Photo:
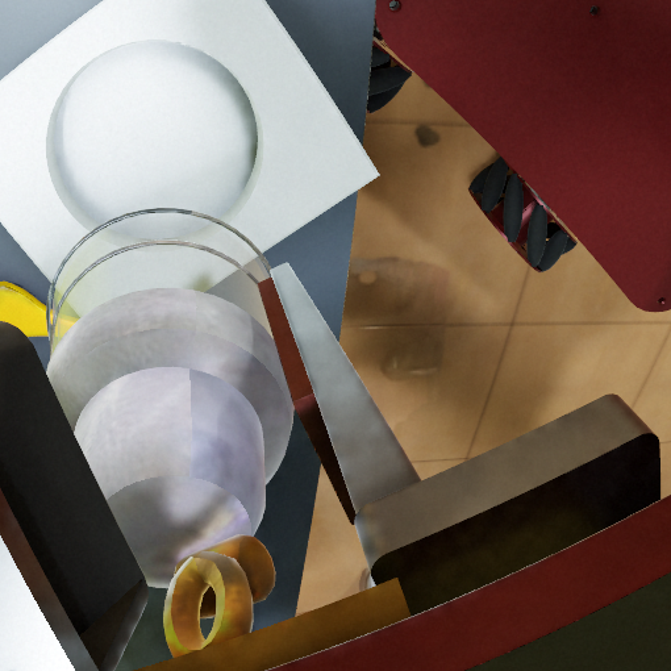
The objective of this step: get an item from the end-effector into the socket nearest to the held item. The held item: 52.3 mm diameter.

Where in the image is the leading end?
[164, 319]
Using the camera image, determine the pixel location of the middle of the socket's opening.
[154, 148]
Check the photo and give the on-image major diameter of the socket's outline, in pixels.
218
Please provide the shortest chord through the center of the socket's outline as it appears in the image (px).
211
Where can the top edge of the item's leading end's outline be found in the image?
[161, 206]
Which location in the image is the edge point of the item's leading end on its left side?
[47, 324]
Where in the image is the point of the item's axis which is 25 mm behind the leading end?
[166, 379]
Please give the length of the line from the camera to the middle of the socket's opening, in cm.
17.0 cm
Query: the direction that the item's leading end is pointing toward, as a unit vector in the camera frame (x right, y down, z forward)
[-0.08, -0.53, 0.85]
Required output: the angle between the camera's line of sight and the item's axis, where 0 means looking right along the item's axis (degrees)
27
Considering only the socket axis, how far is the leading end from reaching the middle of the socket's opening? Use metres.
Hard to tell when looking along the axis: roughly 0.0130 to 0.0310 m. A side view would settle it.
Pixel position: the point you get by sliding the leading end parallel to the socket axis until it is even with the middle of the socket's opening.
[165, 279]
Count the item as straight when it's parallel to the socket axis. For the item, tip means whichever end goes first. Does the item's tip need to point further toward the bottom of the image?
Yes
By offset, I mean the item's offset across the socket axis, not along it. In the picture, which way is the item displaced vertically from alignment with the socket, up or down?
Down
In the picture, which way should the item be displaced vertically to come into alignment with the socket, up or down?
Up
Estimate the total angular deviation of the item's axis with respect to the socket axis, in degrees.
5
